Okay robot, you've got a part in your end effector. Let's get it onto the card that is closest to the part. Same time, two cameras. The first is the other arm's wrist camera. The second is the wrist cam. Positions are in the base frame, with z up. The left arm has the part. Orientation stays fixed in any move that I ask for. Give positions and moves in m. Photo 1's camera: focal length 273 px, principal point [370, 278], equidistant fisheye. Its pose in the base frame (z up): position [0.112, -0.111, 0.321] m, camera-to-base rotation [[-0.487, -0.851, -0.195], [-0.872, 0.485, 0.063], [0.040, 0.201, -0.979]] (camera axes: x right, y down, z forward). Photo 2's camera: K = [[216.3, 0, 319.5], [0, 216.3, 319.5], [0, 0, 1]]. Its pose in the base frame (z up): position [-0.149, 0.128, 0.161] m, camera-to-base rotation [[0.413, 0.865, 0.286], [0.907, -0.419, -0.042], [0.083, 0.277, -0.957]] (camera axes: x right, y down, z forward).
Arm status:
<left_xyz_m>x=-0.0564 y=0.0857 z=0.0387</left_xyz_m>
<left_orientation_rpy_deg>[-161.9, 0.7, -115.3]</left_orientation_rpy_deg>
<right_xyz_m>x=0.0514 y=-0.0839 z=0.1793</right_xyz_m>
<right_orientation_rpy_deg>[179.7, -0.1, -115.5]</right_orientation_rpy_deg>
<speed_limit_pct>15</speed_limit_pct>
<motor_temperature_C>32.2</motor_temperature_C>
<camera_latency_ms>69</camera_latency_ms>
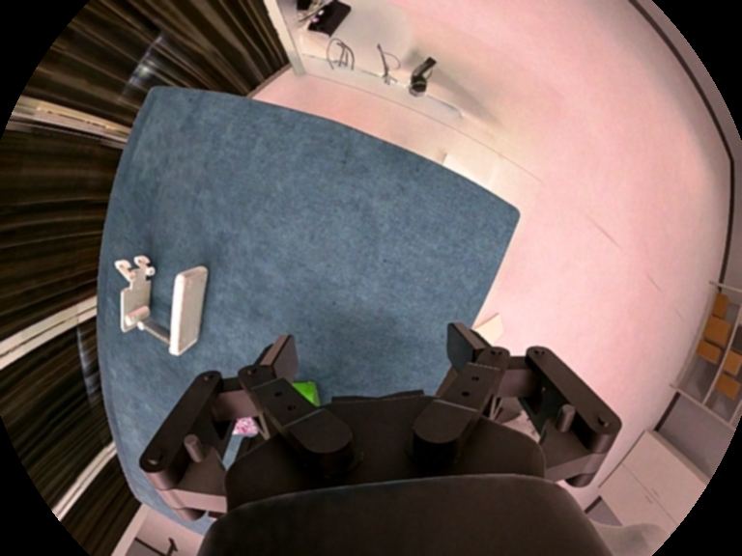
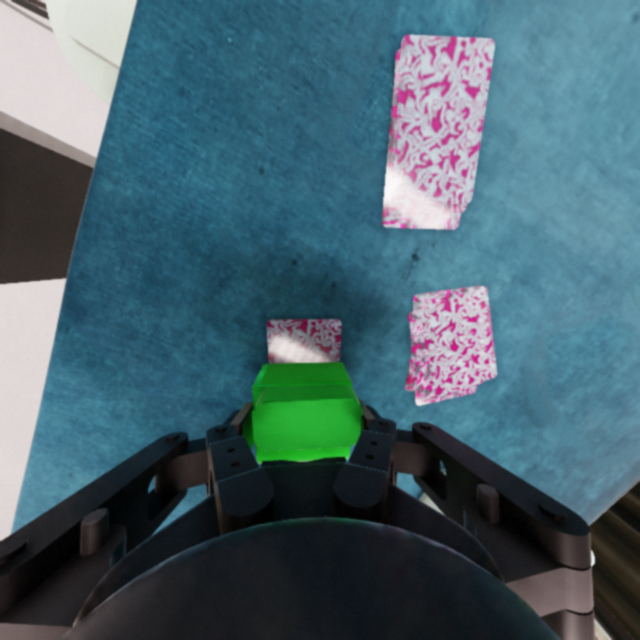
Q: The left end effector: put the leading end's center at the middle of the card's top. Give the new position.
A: x=-0.0745 y=0.0953 z=0.0287
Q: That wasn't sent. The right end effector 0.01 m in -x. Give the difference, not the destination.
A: x=-0.0100 y=0.0000 z=0.0000
